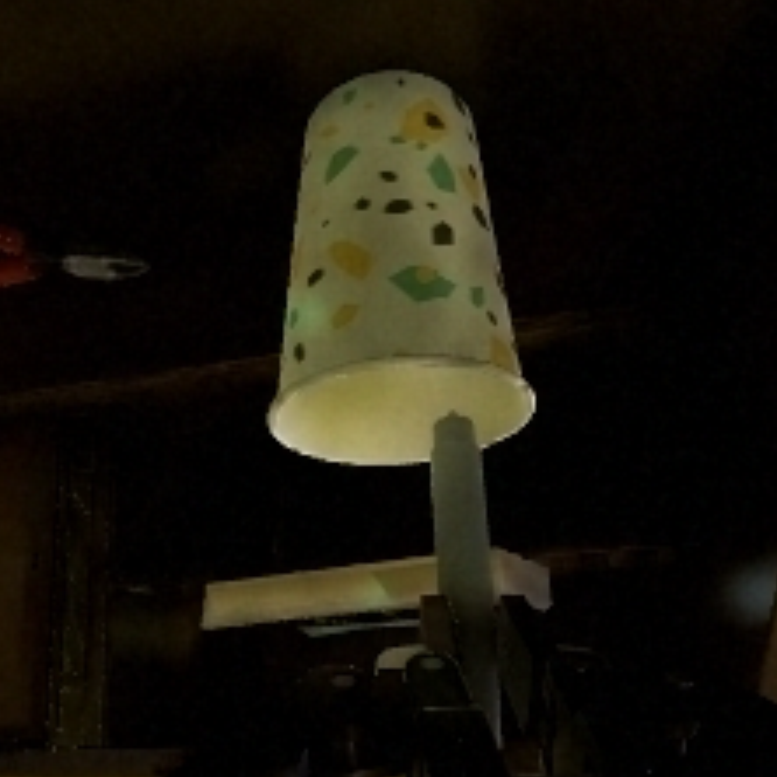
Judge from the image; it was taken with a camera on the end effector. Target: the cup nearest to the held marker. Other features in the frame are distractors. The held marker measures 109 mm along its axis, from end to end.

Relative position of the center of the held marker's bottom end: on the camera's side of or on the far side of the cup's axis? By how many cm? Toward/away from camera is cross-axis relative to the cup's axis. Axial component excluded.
Can't tell exactly from this view: somewhere between 1.40 cm to the camera's side and 0.00 cm. A closer look or another angle would help.

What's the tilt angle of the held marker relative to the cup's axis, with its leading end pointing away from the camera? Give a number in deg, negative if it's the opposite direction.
15

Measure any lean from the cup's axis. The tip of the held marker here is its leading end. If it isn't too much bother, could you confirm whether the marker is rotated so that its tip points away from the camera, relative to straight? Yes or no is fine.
Yes

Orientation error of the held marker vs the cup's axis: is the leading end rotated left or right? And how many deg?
1° right

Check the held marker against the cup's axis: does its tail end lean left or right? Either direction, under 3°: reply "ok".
ok

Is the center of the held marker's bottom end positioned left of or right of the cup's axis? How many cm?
1.68 cm right
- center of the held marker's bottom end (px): (452, 411)
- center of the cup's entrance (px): (401, 423)
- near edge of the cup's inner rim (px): (392, 367)
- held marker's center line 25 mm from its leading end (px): (456, 478)
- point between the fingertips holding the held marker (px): (470, 628)
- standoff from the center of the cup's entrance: 0.01 cm
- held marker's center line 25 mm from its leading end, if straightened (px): (457, 486)
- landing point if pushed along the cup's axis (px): (452, 411)
